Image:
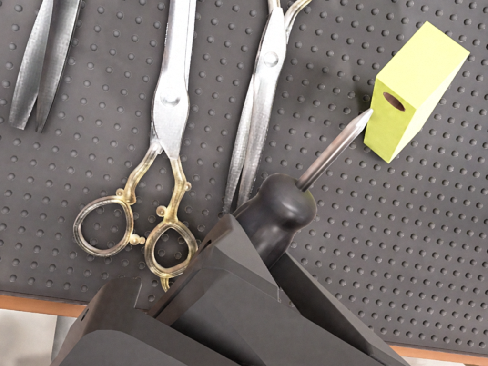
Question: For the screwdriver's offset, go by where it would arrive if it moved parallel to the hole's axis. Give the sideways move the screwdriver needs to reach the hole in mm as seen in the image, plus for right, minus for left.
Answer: +3.7 mm

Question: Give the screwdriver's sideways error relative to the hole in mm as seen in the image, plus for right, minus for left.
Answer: -3.7 mm

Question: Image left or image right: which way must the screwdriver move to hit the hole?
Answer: Image right

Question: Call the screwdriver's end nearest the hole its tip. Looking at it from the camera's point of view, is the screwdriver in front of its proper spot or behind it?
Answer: behind

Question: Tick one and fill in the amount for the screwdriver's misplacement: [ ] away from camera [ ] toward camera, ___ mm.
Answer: Away from camera, 3.6 mm

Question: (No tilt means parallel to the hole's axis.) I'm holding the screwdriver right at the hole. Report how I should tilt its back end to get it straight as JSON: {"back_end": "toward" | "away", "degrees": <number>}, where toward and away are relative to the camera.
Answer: {"back_end": "toward", "degrees": 20}

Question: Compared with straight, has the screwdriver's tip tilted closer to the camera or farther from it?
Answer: Closer to the camera.

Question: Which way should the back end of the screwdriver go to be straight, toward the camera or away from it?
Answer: Toward the camera, by 20°.
